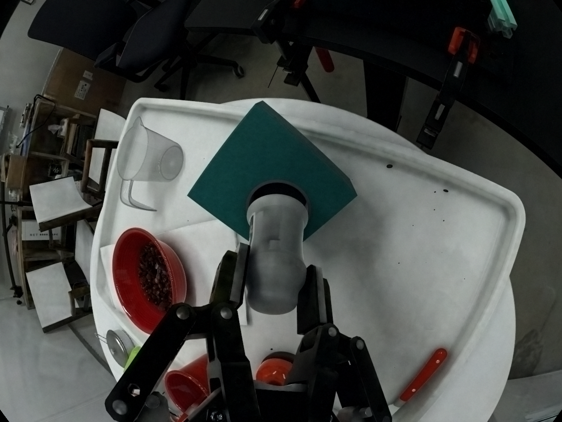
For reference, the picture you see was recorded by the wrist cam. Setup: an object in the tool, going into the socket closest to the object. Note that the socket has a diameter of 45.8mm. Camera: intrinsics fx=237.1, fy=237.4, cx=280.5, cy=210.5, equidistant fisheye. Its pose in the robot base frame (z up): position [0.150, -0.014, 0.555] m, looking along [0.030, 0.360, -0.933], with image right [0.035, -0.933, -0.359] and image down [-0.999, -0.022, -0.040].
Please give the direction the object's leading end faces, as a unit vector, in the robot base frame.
[0.72, 0.24, -0.65]

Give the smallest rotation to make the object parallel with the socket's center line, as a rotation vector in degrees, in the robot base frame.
[-2, 14, 3]

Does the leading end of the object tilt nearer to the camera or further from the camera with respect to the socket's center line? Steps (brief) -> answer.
If it were straight, the object would be seen about 32° from end-on
It's seen about 46° from end-on
Its rear end leans 46 - 32 = 14° further from the camera, so its leading end points nearer to the camera
Answer: nearer

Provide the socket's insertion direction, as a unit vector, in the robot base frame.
[0.53, 0.25, -0.81]

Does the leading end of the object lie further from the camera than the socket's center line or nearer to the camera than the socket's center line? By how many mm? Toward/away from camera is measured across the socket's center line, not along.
nearer, 0.2 mm

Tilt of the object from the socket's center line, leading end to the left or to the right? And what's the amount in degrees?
left, 4 degrees

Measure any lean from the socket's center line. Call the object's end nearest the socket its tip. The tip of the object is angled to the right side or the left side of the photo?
It is angled to the left side.
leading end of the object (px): (277, 216)
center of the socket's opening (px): (278, 210)
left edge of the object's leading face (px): (247, 213)
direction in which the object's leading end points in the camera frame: [0.03, -0.70, 0.72]
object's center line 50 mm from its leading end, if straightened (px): (269, 263)
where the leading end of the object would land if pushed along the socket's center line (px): (278, 209)
